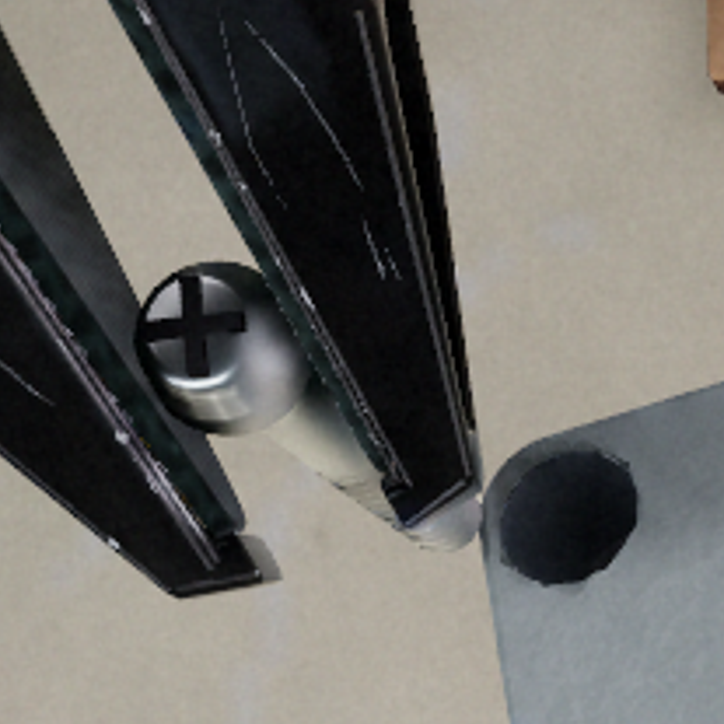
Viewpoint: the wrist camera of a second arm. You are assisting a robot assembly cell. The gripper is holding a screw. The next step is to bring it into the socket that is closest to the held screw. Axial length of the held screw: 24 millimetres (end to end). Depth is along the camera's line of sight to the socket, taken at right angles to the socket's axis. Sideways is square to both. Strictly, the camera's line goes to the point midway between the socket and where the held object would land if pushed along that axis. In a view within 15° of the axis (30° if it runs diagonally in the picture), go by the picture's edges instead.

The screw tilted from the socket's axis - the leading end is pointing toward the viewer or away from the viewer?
Away

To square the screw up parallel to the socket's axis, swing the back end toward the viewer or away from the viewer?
Away

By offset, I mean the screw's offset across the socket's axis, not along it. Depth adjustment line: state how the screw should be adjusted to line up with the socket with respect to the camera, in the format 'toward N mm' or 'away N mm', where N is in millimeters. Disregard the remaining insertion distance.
toward 3.7 mm

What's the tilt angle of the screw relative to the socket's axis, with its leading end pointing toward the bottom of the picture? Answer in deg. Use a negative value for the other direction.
-1

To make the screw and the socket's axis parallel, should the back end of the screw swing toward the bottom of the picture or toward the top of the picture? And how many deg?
1° up
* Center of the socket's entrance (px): [565, 513]
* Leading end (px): [449, 520]
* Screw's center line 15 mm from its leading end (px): [305, 410]
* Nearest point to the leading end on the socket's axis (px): [549, 498]
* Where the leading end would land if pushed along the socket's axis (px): [466, 534]
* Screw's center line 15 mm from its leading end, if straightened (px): [265, 363]
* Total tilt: 12°
